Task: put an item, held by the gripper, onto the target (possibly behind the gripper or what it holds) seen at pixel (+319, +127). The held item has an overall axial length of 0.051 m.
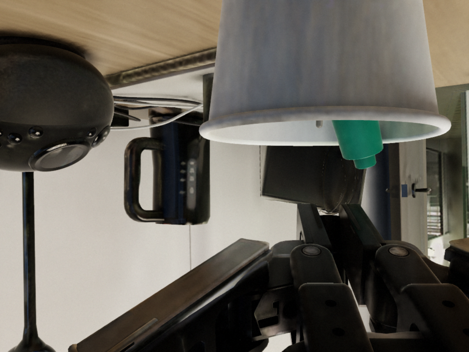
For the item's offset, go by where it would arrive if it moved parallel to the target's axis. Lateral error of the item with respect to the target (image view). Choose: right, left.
Right

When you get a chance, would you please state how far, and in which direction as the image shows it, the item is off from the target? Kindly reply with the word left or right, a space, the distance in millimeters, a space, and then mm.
right 2 mm

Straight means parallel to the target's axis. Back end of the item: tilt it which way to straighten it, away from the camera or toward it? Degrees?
Away from the camera, 18°

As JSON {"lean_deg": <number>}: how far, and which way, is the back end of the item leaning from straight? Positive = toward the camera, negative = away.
{"lean_deg": 18}
